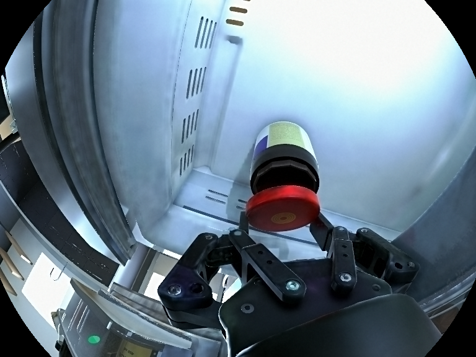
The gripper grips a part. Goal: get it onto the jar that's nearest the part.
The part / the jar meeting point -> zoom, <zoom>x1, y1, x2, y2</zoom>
<zoom>210, 140, 330, 260</zoom>
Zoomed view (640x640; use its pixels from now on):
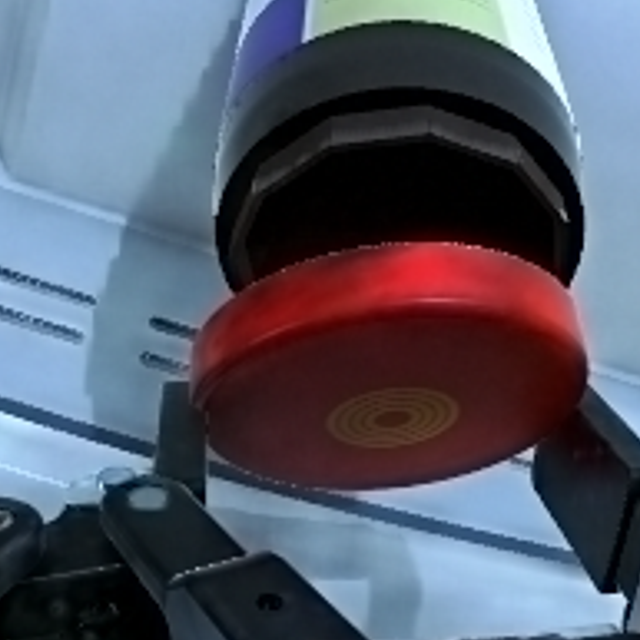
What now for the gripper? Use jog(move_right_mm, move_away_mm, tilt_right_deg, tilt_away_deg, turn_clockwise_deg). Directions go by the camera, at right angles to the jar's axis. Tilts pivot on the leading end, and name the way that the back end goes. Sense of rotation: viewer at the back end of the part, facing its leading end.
jog(2.4, -8.4, -6, -13, 0)
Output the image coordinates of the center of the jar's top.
[401, 278]
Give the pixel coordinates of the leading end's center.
[386, 358]
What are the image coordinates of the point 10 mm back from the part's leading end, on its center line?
[392, 413]
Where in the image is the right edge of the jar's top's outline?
[572, 275]
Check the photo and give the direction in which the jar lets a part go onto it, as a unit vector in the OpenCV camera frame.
[0.19, -0.62, 0.76]
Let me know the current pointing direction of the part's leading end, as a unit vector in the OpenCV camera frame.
[0.04, -0.78, 0.63]
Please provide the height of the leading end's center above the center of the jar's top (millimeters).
10
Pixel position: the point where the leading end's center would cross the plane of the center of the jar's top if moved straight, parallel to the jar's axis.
[387, 314]
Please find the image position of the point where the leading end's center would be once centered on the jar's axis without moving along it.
[401, 322]
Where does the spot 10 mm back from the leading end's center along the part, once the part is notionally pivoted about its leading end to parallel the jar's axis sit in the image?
[385, 406]
